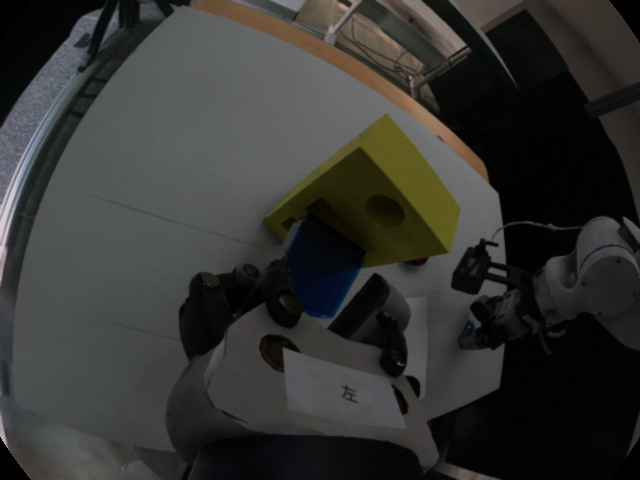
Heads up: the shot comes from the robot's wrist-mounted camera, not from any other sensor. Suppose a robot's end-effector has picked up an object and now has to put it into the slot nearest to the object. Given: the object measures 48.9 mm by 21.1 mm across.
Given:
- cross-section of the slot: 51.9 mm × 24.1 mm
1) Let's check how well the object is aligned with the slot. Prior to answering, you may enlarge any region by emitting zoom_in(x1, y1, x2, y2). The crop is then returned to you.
zoom_in(240, 160, 440, 360)
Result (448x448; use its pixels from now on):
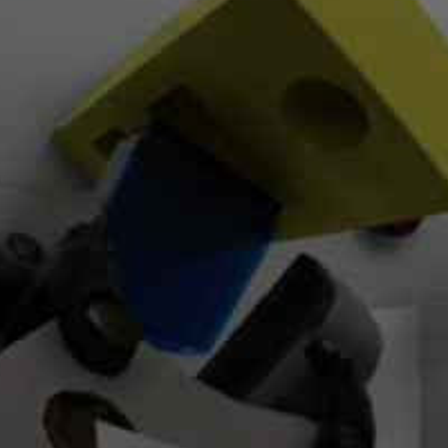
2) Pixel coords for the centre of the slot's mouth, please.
[223, 155]
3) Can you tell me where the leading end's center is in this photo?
[209, 163]
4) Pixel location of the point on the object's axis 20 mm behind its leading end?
[179, 223]
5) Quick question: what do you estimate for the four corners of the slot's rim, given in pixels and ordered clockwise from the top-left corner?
[142, 108], [183, 82], [304, 203], [255, 215]
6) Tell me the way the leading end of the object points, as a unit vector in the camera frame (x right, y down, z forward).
[0.45, -0.85, 0.28]
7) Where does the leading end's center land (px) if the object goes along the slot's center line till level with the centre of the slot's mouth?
[220, 147]
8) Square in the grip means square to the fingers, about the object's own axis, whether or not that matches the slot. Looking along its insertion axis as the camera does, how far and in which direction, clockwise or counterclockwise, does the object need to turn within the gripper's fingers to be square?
It needs to turn 8° counterclockwise in the fingers.
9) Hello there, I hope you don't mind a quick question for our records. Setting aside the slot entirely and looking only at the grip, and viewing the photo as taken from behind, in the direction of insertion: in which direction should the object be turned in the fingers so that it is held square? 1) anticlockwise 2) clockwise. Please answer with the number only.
1
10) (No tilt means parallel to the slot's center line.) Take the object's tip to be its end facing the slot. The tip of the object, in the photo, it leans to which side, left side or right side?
left
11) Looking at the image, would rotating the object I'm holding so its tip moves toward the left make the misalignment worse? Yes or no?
Yes
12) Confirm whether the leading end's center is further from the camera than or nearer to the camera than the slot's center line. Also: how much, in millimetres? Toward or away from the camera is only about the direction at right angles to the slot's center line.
3.0 mm nearer
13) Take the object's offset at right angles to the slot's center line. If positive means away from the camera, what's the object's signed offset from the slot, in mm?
-3.0 mm
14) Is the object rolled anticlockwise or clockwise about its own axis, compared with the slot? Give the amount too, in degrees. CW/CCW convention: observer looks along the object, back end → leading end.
2 degrees anticlockwise
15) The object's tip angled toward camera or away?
toward
